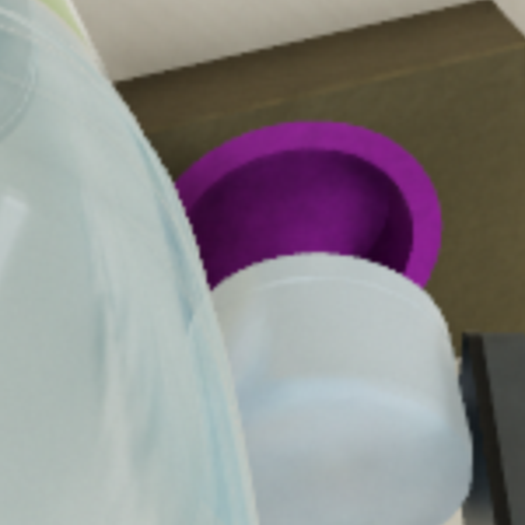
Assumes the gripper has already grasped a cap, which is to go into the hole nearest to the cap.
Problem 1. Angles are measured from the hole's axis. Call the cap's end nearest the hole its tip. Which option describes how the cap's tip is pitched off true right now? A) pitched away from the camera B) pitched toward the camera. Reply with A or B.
B

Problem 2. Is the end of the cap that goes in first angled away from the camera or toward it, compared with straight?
toward

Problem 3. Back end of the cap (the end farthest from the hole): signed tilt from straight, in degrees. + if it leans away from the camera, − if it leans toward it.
3°

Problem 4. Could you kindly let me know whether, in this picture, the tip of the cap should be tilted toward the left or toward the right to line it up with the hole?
The tip should be tilted toward the left.

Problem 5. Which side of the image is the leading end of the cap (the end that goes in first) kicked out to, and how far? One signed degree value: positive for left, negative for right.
-15°

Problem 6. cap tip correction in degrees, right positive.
-15

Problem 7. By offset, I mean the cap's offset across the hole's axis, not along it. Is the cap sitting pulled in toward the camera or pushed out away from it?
Pulled in toward the camera, 6.5 mm.

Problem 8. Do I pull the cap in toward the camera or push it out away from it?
Push it out away from the camera, 6.5 mm.

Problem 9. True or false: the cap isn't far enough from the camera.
True

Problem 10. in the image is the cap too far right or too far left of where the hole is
too far left

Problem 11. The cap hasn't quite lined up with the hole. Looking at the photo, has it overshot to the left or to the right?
It has overshot to the left.
